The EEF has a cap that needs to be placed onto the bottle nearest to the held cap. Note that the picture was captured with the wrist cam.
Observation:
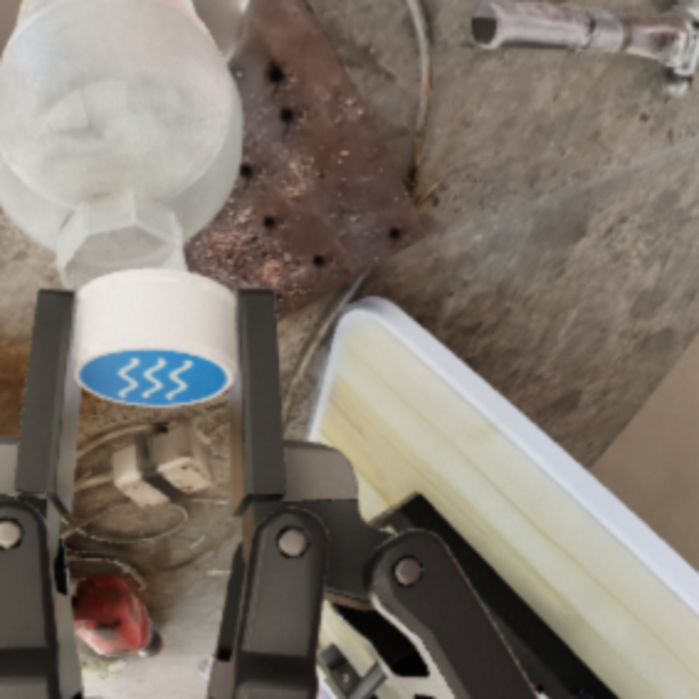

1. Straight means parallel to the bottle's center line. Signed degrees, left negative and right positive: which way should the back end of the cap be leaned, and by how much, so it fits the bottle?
+8°
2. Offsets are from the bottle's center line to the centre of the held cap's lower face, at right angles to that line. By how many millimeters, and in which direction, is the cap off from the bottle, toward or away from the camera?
4.7 mm away from the camera
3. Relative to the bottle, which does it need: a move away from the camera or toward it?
toward
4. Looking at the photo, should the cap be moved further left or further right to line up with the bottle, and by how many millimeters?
Further left, 5.3 mm
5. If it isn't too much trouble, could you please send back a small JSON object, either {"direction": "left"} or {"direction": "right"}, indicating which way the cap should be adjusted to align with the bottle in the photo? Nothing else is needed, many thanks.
{"direction": "left"}
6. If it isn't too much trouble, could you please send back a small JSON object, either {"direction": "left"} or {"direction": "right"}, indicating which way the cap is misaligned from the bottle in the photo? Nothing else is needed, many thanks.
{"direction": "right"}
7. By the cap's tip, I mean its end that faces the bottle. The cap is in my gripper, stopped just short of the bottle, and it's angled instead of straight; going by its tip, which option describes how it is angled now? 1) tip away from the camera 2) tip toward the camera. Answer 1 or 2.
2
